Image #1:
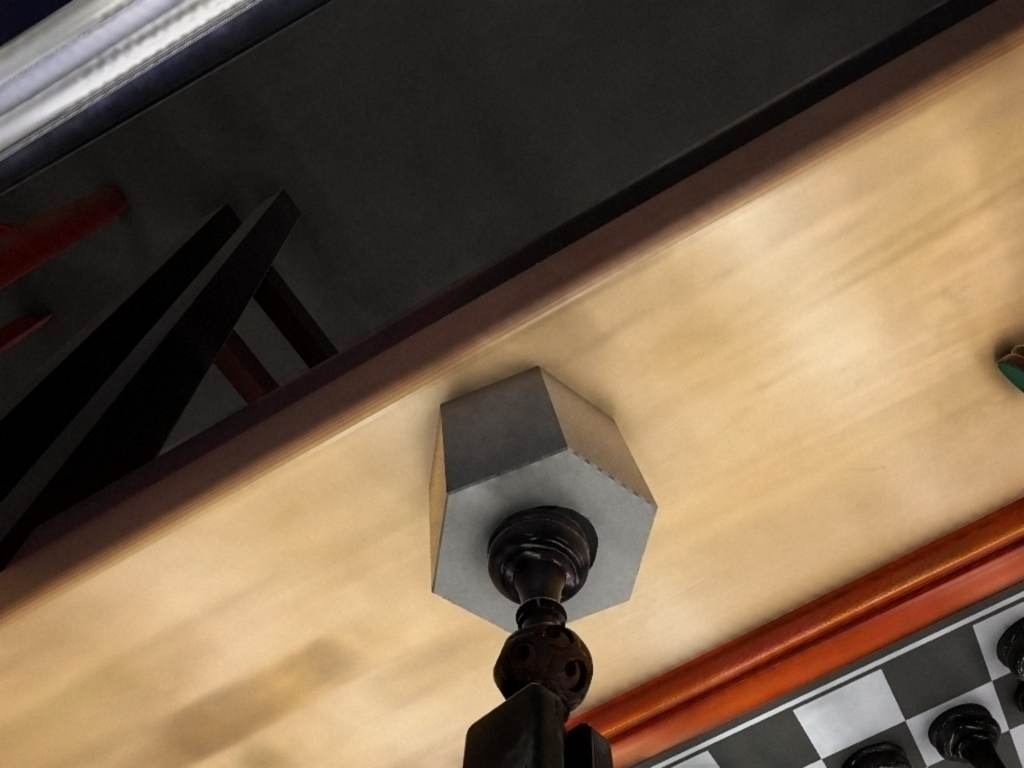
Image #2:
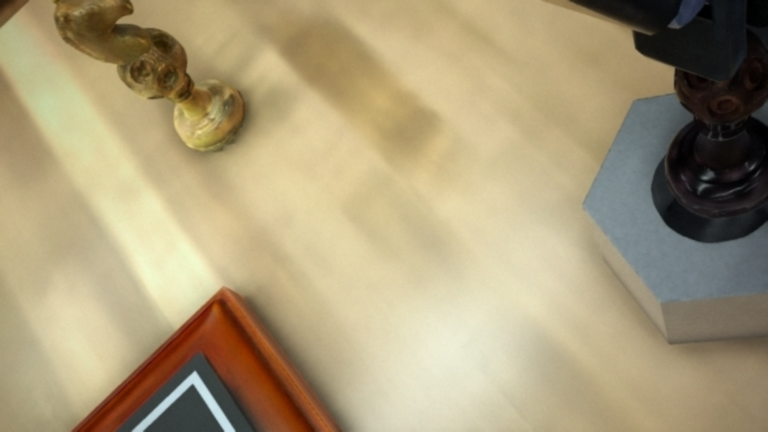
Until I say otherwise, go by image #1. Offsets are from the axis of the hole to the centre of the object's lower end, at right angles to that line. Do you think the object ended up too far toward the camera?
Yes
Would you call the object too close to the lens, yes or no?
Yes
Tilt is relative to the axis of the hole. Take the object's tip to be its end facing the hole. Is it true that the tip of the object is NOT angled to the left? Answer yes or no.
yes
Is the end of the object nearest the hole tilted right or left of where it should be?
right
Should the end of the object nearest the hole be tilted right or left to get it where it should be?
left
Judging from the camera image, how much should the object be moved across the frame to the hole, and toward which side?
1.4 mm toward the right
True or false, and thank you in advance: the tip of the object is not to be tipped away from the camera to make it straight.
True
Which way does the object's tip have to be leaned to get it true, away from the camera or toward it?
Toward
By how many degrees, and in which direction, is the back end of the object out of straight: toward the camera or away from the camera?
2°, toward the camera
